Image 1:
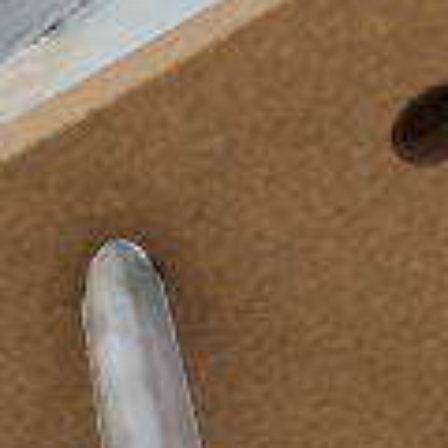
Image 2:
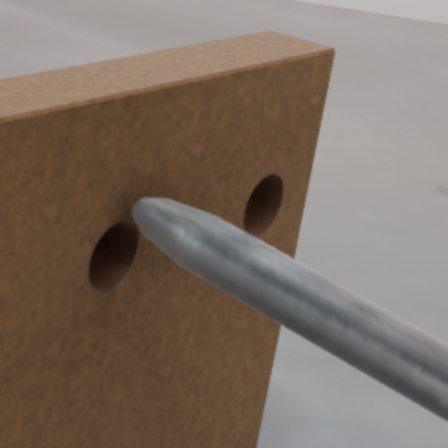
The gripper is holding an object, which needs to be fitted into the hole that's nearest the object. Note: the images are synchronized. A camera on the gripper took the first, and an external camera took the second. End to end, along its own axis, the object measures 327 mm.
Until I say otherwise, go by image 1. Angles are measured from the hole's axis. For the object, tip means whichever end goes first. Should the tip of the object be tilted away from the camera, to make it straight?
Yes
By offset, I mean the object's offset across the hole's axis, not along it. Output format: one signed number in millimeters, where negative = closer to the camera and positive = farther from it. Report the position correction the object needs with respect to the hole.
10.4
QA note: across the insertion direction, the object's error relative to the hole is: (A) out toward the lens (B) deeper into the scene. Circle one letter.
A
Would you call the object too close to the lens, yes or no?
Yes
